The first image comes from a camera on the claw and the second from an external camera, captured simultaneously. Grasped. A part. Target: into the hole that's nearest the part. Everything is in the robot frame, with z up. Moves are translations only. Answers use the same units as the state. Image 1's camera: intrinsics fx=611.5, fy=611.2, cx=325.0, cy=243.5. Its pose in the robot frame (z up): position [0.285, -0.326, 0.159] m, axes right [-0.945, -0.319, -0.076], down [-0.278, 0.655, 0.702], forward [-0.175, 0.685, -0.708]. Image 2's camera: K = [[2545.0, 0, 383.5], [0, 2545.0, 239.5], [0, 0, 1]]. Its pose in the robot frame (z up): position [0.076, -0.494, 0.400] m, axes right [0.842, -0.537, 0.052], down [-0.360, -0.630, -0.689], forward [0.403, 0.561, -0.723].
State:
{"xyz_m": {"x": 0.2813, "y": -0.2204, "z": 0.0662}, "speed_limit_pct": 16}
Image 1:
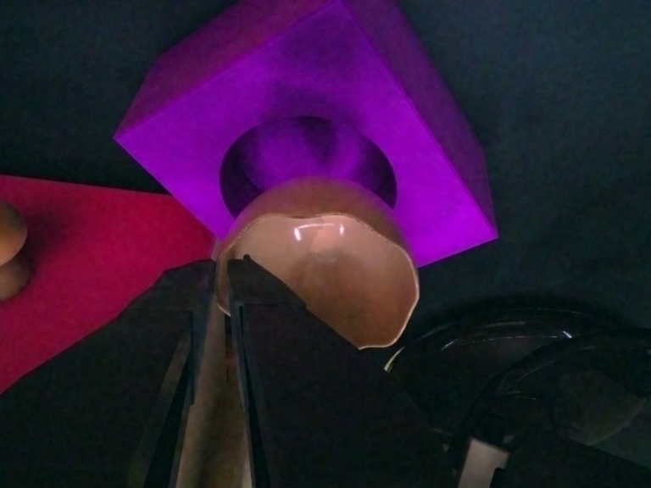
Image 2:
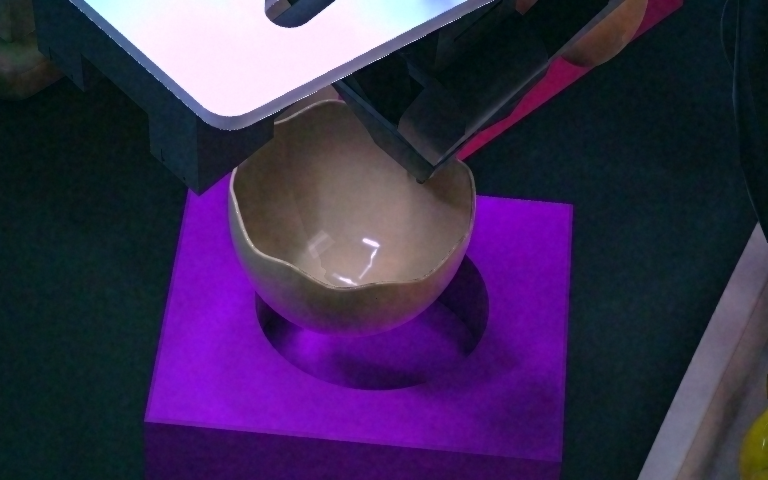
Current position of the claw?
{"x": 0.2813, "y": -0.2204, "z": 0.0662}
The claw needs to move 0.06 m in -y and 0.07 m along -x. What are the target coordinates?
{"x": 0.2113, "y": -0.2804, "z": 0.0662}
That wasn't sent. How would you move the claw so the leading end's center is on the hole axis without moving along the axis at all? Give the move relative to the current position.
{"x": 0.0059, "y": -0.0031, "z": 0.0000}
